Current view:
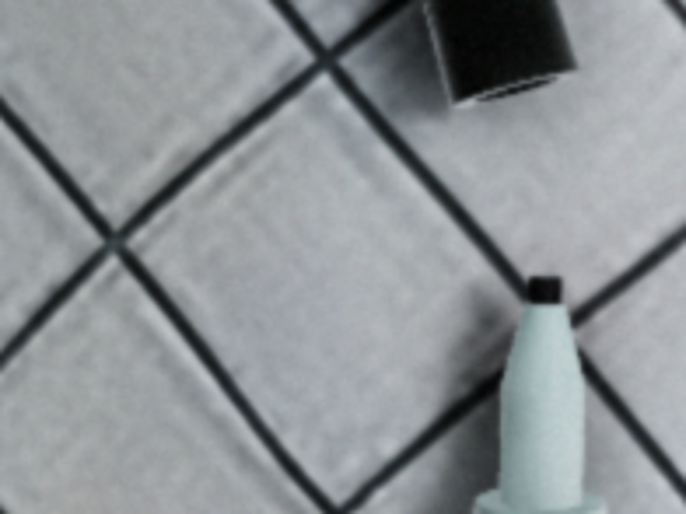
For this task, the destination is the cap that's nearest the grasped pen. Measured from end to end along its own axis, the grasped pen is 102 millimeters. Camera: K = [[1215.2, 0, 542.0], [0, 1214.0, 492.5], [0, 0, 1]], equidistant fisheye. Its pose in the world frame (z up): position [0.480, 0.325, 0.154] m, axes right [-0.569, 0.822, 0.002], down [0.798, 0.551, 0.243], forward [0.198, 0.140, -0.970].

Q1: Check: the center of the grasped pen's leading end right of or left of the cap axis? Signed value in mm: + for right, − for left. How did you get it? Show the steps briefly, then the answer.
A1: Leading end at (545, 276), cap at (516, 89)
Gap along the axis ≈ 22.3 mm
Pushed straight in, it lands at (494, 96)
Its miss has a component of 23.0 px left
Scale that way ≈ 8.58 px/mm
Offset = 23.0 / 8.58 = 2.7 mm
Final answer: -2.7
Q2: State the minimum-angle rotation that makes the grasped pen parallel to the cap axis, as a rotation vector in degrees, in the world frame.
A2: [0, 0, 17]
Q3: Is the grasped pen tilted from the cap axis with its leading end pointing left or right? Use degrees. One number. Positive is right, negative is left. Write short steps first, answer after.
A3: Leading end at (545, 276)
20 mm back along its center line: (541, 442)
If it were straight, that would be at (590, 436)
The difference has a component of 48.0 px left
At about 8.28 px/mm, that's 48.0 / 8.28 = 5.8 mm
Its tail end leans asin(5.8 / 20) = 17° that way, so its leading end points right
Final answer: 17
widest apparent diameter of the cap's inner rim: 87 px
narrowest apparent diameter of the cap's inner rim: 8 px
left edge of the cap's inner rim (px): (474, 101)
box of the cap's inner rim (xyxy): [474, 77, 558, 102]
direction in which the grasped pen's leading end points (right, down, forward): [0.02, -0.97, -0.23]
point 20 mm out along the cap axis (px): (562, 252)
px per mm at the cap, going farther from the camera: 0.7
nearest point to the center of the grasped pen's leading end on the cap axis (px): (567, 271)
